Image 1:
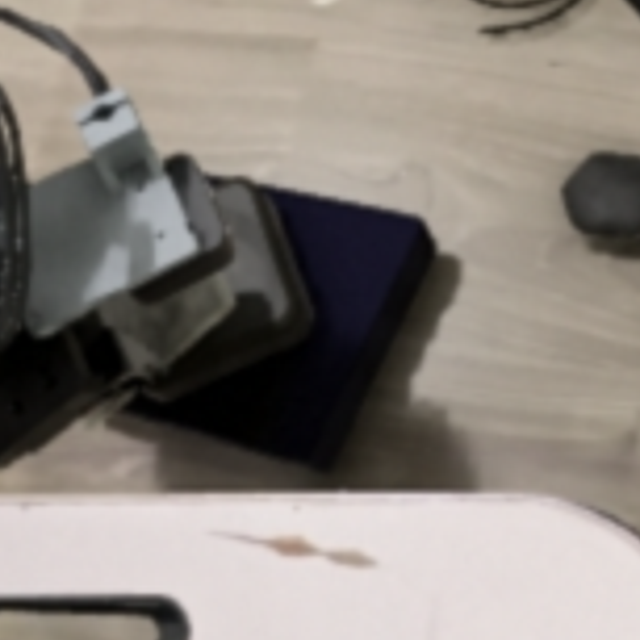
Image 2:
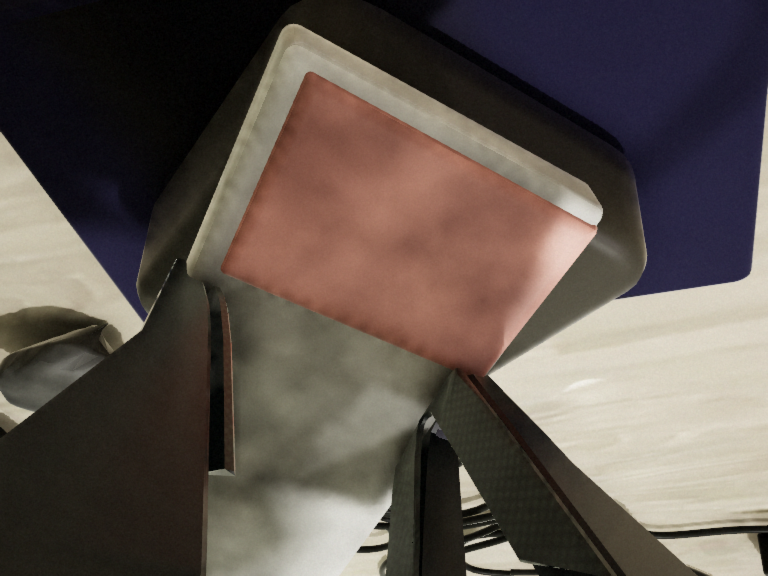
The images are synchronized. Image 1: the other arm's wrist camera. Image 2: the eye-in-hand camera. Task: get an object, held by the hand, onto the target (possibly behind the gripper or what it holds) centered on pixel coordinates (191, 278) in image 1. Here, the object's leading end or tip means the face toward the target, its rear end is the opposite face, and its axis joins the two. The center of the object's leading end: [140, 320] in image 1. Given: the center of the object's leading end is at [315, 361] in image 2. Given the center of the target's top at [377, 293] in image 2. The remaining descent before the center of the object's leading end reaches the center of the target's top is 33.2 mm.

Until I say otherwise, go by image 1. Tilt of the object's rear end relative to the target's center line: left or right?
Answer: left

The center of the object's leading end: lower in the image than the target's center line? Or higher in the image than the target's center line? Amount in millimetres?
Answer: 27.3 mm lower

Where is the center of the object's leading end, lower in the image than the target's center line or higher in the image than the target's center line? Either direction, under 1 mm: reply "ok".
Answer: lower

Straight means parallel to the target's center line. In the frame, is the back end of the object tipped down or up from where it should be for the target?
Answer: down

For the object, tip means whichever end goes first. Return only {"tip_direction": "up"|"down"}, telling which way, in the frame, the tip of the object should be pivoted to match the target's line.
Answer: {"tip_direction": "down"}

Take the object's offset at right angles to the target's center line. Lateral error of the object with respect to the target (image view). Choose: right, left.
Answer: Left
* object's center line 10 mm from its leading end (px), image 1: [124, 321]
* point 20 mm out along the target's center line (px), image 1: [176, 266]
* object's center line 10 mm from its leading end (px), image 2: [318, 400]
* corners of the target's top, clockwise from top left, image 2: [307, 84], [669, 268], [419, 421], [124, 316]
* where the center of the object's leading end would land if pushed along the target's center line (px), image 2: [335, 203]
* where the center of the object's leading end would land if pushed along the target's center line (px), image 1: [166, 337]
